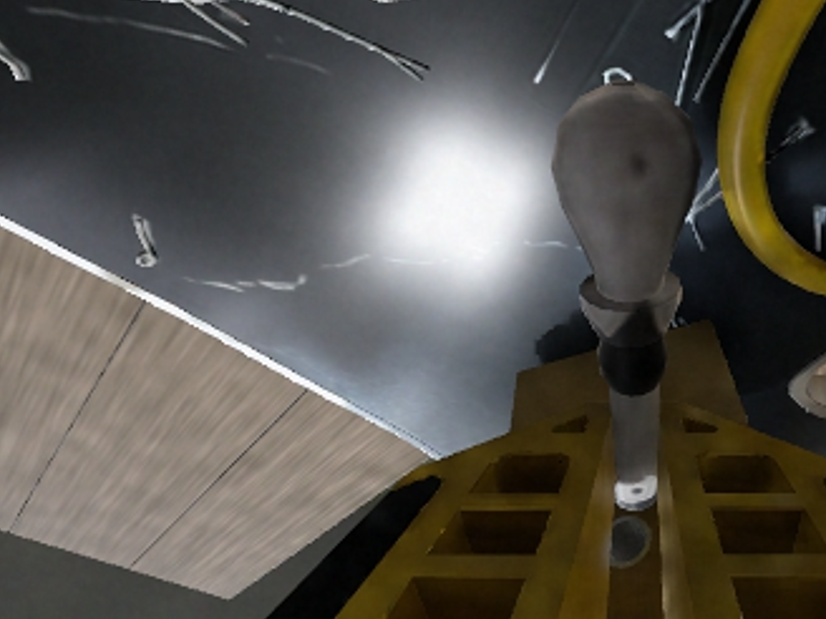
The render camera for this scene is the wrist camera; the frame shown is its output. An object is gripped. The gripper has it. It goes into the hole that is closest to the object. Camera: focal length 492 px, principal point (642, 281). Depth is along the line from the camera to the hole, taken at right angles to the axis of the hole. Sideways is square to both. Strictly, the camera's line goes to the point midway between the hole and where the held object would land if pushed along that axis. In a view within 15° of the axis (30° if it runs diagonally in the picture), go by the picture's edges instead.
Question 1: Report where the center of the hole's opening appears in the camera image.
(625, 540)

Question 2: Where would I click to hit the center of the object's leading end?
(637, 501)

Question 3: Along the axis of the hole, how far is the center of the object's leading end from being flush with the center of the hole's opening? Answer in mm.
12 mm

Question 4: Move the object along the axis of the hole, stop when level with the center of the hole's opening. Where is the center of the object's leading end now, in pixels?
(650, 529)

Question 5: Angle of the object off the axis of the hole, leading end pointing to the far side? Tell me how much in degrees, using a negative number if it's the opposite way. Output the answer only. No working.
7

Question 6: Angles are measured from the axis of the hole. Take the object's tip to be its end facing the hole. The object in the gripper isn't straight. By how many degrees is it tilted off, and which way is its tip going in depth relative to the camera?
7°, tip away from the camera

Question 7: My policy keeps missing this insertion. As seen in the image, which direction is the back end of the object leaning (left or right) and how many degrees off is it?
Right, 13 degrees

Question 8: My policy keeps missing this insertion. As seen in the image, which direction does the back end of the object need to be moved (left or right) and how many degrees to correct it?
Left, 13 degrees

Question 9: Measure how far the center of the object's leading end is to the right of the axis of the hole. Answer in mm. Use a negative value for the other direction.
6

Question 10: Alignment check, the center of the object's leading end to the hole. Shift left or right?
Left

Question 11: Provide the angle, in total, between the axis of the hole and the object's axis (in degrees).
15
